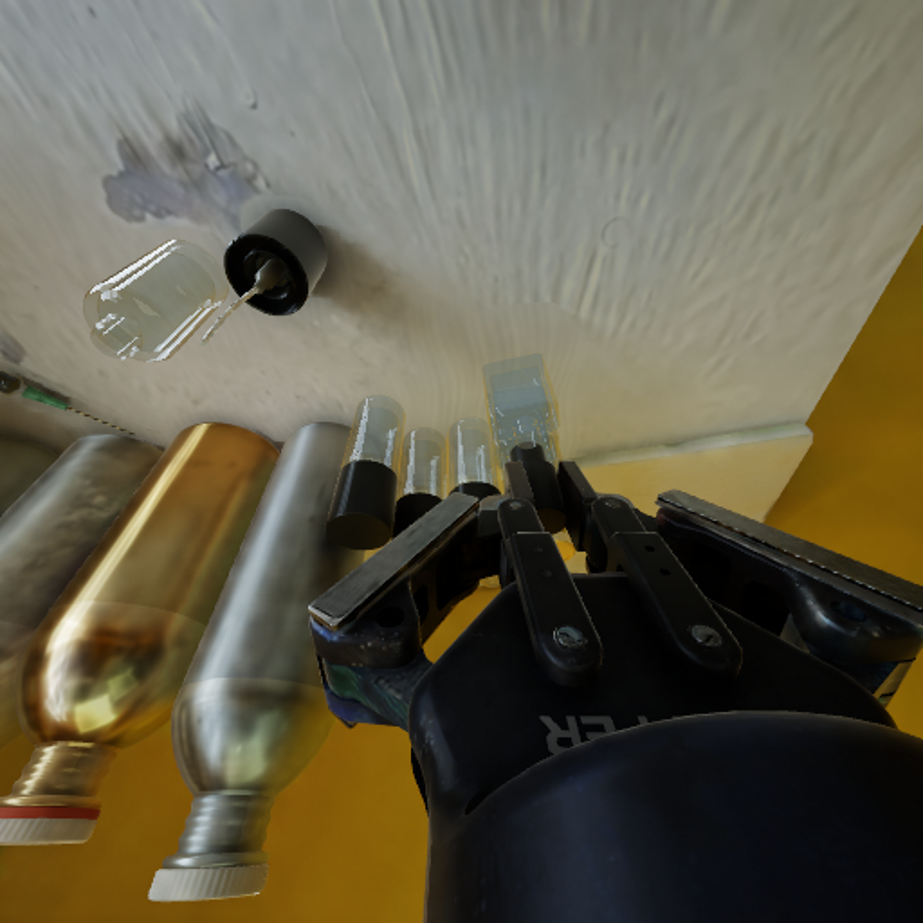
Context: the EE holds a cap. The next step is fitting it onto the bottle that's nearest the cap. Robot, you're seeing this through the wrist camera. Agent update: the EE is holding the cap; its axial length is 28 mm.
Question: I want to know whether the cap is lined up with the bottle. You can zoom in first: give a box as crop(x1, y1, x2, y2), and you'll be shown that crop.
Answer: crop(420, 350, 610, 540)
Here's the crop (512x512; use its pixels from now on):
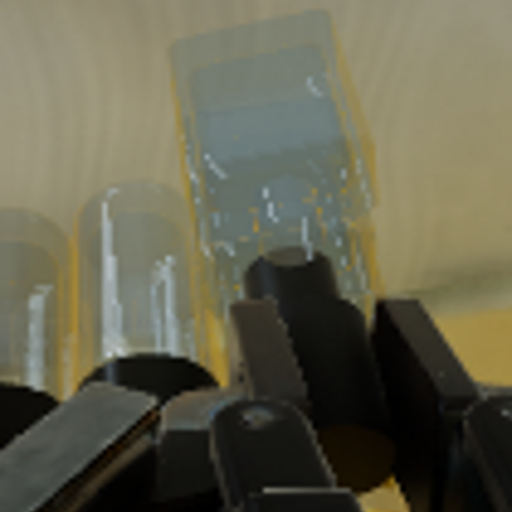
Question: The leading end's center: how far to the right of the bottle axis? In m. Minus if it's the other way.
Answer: -0.0003
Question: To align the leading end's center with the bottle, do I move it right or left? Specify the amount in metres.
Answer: 0.0003 m right
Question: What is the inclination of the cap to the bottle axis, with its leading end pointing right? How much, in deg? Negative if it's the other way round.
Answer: 0.7
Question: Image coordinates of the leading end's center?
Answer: (311, 336)
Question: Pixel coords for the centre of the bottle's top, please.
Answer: (292, 242)
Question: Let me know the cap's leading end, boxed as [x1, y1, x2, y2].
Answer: [254, 295, 368, 373]
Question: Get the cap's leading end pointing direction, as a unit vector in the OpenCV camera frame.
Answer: [-0.01, -0.69, 0.72]
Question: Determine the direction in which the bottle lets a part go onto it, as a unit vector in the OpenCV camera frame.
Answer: [-0.03, -0.71, 0.70]
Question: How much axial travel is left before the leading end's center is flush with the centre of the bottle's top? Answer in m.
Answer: 0.0218 m
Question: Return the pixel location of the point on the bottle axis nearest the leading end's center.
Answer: (311, 328)
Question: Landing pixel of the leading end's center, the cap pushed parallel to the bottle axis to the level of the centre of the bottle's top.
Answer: (292, 249)
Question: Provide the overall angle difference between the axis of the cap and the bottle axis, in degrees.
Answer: 2.2
